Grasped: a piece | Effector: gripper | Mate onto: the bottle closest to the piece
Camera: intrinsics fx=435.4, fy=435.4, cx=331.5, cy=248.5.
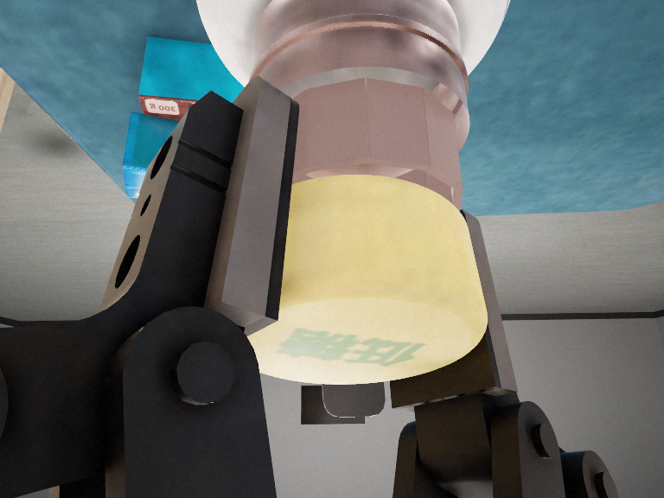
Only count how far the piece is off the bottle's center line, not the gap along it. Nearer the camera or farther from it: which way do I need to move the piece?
Nearer the camera.
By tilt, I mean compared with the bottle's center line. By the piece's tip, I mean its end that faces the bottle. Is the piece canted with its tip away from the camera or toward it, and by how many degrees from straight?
Tip away from the camera, 14°
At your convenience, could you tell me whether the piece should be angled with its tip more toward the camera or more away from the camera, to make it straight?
Toward
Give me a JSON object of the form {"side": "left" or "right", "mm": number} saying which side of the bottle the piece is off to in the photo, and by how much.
{"side": "left", "mm": 2.5}
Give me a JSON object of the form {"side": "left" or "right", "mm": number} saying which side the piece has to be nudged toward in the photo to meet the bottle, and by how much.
{"side": "right", "mm": 2.5}
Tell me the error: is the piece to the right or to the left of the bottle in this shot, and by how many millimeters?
To the left, 2.5 millimeters
